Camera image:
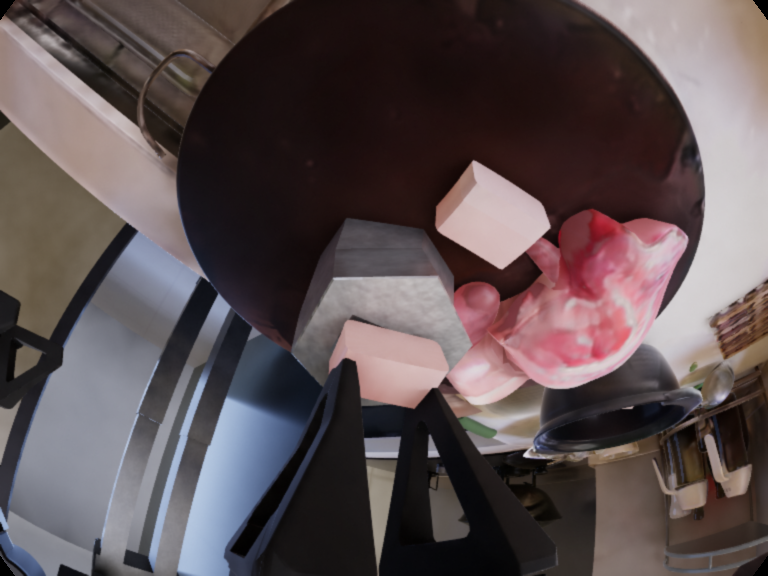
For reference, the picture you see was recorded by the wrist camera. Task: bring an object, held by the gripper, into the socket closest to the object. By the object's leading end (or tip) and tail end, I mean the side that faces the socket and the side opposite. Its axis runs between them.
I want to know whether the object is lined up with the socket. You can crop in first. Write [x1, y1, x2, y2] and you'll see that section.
[240, 270, 460, 490]
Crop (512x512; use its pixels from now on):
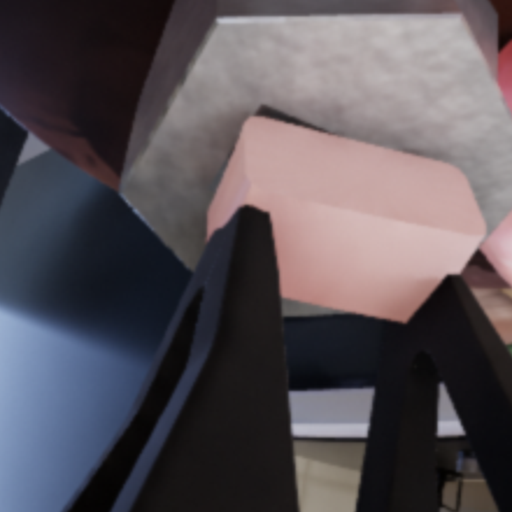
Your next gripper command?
Roll the object 9° clockwise, as seen from its tail end. Shift the object 2.5 mm away from the camera. Then guide it straight in.
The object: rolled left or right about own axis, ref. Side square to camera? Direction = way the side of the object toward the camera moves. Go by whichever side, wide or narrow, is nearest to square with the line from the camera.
right
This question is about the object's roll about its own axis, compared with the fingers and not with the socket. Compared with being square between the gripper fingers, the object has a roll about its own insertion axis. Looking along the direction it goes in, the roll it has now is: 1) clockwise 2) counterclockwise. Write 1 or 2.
2
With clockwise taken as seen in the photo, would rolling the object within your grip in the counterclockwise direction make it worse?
Yes
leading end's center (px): (335, 185)
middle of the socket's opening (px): (335, 189)
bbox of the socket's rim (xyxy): [205, 97, 461, 264]
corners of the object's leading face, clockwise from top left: (251, 106), (459, 166), (407, 250), (211, 202)
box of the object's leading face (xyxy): [211, 106, 459, 250]
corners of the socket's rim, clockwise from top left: (265, 97), (461, 185), (394, 264), (205, 190)
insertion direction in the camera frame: [-0.10, -0.45, 0.89]
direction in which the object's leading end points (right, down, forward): [-0.11, -0.46, 0.88]
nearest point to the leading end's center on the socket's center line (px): (337, 197)
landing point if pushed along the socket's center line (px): (334, 178)
